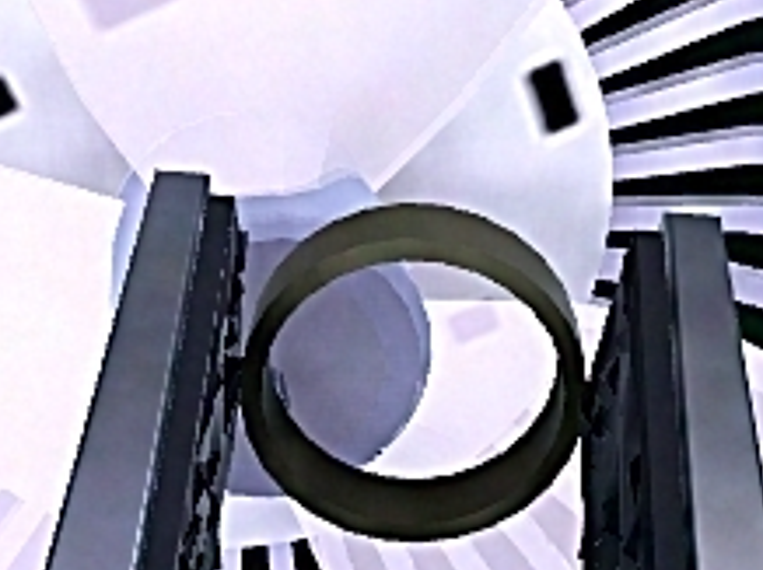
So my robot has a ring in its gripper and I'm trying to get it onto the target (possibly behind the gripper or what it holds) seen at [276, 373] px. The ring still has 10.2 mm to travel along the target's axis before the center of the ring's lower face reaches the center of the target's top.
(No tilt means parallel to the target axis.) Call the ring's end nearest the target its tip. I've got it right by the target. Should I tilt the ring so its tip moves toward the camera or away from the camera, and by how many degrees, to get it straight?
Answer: Tip toward the camera, 4°

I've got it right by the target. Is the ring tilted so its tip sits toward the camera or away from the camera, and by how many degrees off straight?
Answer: Tip away from the camera, 4°

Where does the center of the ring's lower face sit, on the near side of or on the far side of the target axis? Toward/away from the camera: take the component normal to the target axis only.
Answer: near side

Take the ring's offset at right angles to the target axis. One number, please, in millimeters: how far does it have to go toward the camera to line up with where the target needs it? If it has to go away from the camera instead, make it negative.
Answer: -3.3 mm

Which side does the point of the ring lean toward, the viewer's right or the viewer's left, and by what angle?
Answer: The viewer's right, 11°

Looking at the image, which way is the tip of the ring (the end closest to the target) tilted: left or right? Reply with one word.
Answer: right

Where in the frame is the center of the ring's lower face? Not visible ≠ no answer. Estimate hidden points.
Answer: [412, 357]

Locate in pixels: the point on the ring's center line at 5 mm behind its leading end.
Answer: [412, 384]

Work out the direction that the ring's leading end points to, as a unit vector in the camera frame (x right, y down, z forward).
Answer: [0.08, -0.48, 0.87]

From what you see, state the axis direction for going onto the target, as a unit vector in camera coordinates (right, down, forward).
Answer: [-0.12, -0.48, 0.87]

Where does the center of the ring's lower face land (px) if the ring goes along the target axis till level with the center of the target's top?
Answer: [391, 304]

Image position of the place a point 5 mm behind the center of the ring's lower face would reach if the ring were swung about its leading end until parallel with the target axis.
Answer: [423, 385]

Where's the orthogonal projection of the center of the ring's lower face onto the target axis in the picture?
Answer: [289, 429]
